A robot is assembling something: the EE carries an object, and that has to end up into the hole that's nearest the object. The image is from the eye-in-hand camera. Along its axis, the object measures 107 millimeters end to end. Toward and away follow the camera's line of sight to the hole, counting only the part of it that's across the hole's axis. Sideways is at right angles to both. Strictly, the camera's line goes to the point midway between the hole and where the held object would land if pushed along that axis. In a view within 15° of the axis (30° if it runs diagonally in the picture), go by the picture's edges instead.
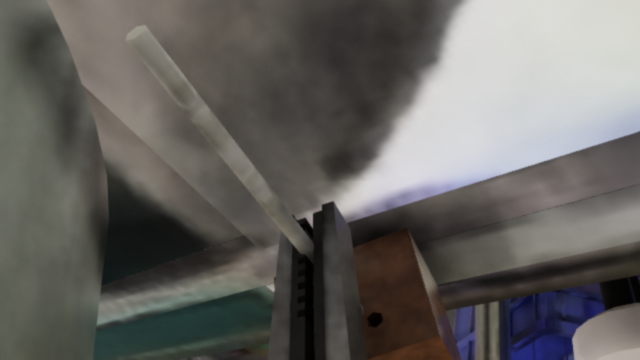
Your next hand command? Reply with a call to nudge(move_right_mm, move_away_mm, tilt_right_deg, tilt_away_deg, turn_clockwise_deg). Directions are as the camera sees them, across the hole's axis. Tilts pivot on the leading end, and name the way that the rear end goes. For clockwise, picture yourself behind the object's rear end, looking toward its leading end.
nudge(2.8, -5.8, 1, 3, 0)

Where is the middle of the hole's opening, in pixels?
x=374, y=319

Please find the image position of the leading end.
x=357, y=312

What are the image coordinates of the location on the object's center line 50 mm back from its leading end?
x=283, y=218

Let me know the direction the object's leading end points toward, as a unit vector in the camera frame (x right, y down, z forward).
[0.41, 0.62, 0.67]

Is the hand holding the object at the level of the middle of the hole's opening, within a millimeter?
yes

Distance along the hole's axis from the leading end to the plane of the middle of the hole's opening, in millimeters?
0 mm

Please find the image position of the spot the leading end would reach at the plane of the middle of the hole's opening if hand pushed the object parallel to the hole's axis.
x=358, y=312

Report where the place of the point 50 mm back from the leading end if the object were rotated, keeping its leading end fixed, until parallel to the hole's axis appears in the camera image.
x=283, y=210
